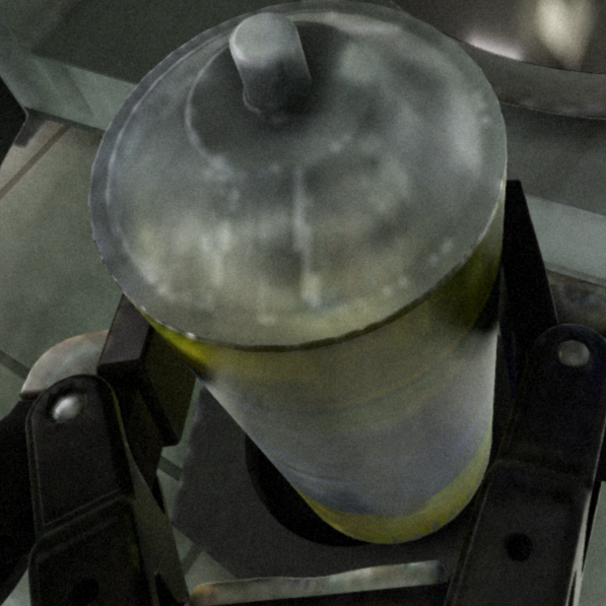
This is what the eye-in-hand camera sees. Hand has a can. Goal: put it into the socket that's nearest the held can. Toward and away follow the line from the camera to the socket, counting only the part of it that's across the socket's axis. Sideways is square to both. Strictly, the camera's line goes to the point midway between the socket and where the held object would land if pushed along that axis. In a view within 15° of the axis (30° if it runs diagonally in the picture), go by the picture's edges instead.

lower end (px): (391, 433)
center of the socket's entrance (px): (352, 427)
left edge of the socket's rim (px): (247, 468)
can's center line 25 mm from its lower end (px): (382, 406)
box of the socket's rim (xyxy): [244, 326, 458, 546]
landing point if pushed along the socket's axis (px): (392, 436)

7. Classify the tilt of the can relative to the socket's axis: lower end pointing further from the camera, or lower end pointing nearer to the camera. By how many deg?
0 degrees

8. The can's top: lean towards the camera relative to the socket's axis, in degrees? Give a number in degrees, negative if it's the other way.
0

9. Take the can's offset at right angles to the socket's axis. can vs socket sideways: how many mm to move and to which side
10.2 mm, left

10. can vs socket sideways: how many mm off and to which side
10.2 mm, right

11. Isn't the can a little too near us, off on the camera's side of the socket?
Yes

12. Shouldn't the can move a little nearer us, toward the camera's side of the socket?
No

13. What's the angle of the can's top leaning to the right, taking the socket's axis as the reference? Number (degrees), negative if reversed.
-1
